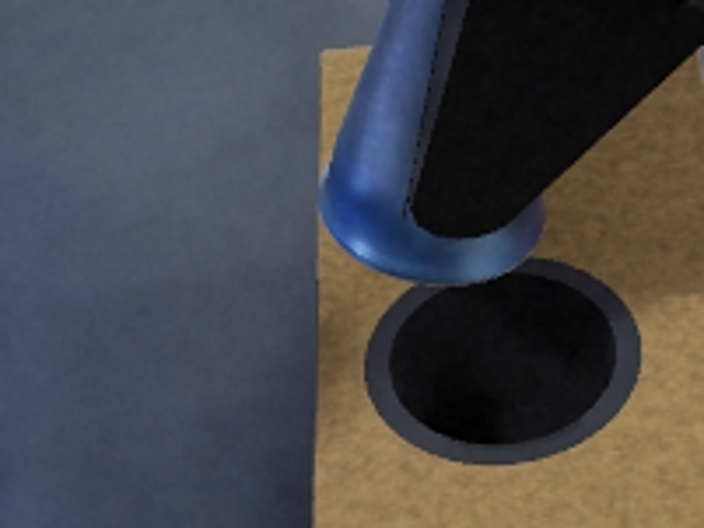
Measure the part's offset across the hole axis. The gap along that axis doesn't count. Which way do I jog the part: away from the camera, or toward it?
toward

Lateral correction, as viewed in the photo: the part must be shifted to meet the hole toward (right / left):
Right

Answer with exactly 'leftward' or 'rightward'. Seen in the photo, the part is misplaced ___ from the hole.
leftward

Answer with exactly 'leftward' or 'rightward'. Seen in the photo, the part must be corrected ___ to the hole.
rightward

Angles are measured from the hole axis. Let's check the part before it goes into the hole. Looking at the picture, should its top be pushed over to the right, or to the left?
Left

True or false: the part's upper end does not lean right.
false

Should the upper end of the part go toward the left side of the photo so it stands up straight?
Yes
